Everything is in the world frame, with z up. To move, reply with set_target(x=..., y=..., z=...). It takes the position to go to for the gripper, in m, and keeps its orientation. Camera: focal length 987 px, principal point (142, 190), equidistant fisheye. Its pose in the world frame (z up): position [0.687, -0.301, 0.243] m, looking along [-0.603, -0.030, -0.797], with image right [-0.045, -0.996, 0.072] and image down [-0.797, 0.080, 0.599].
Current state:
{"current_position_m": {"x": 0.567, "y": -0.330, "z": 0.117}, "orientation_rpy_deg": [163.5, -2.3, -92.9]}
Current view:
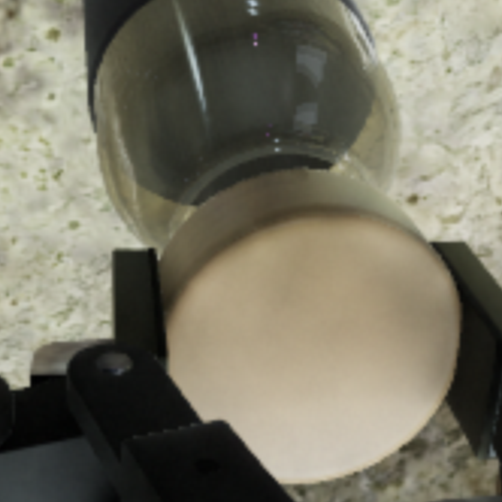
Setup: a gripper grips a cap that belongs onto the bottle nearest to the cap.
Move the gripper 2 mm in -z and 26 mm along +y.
set_target(x=0.567, y=-0.304, z=0.115)
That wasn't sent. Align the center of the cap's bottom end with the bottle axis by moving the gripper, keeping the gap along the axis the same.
set_target(x=0.563, y=-0.332, z=0.117)
